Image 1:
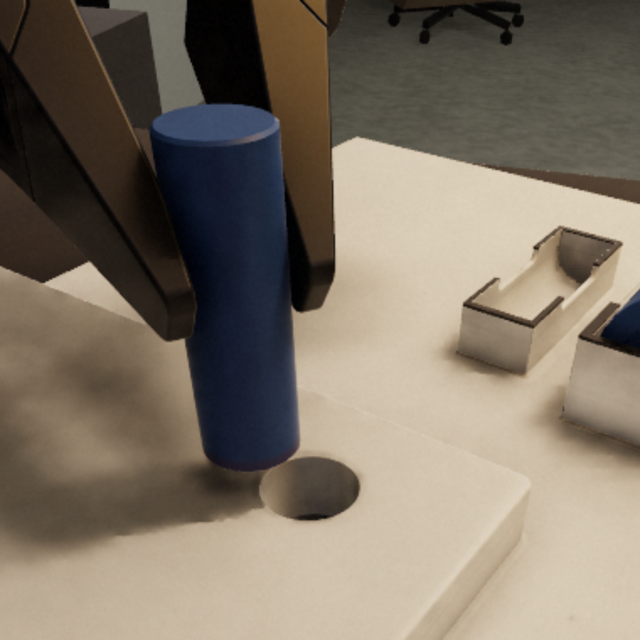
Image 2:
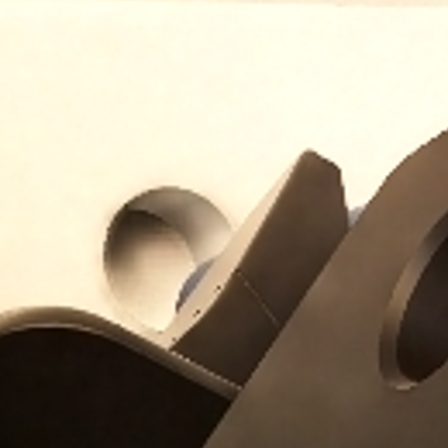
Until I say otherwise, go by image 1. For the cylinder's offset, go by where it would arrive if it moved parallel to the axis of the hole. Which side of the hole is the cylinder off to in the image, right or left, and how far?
Left, 9.0 mm
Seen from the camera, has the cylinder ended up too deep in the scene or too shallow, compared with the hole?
Too deep
